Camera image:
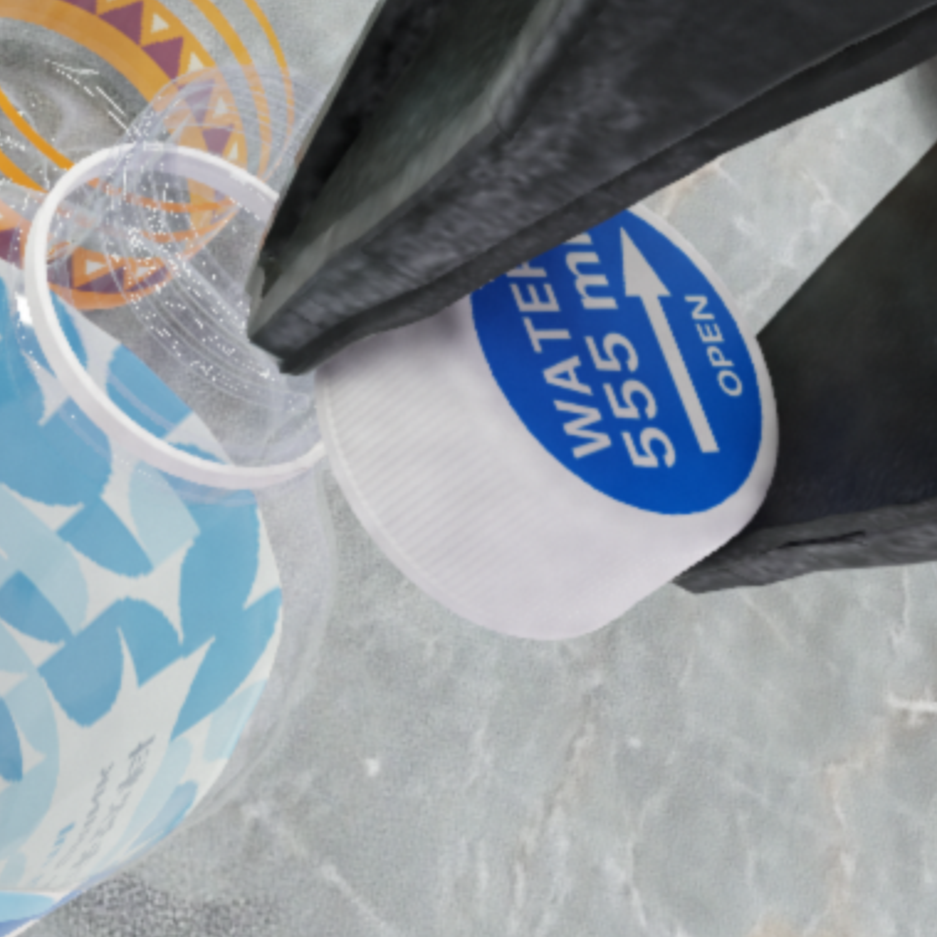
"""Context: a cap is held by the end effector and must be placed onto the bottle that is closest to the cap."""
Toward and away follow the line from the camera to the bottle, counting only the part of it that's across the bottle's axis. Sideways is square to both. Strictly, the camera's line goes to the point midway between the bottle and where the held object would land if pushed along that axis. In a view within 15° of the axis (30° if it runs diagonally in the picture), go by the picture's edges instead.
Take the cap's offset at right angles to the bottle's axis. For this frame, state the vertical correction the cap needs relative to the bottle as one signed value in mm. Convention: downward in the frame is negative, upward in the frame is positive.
+22 mm

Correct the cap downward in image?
No
